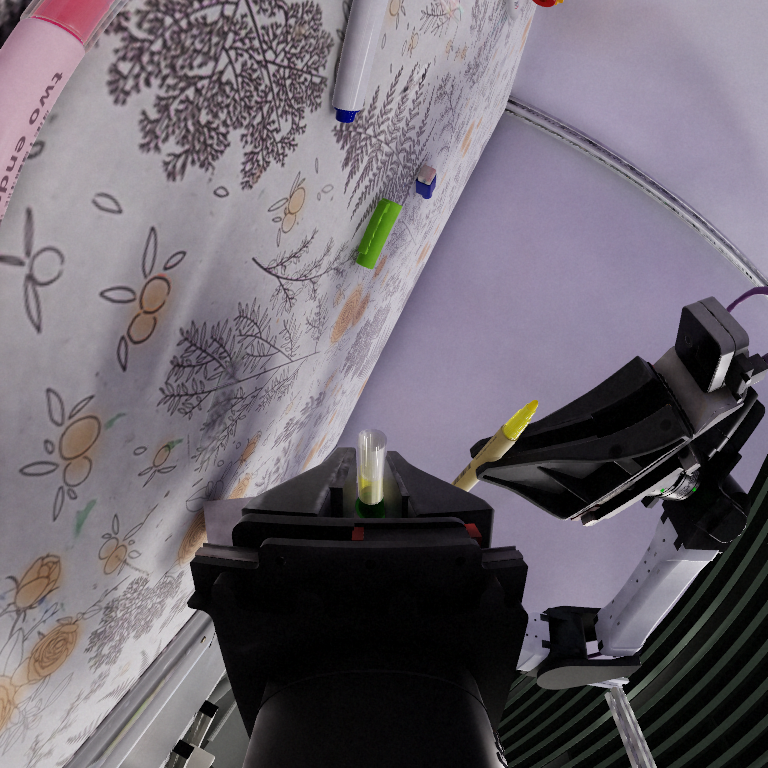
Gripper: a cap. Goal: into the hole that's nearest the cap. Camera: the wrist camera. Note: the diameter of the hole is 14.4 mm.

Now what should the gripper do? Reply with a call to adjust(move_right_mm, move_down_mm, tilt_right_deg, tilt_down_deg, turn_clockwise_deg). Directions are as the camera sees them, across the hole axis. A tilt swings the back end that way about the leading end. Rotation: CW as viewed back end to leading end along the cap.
adjust(3.3, 2.7, 15, 10, 0)
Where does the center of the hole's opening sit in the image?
(372, 507)
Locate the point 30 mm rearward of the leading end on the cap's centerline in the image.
(371, 454)
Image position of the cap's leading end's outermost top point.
(371, 484)
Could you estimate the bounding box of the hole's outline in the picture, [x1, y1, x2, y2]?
[358, 494, 385, 520]
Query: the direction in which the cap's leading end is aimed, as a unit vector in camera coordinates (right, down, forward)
[-0.03, 0.79, 0.62]
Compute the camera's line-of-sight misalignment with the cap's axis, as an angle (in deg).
35°
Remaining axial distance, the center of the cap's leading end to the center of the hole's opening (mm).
9.5 mm
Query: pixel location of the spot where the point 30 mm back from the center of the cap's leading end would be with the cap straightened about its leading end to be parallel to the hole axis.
(389, 465)
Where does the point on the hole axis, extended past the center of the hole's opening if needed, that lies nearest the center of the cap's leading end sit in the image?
(377, 500)
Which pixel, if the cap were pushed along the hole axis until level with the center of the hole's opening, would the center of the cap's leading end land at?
(366, 502)
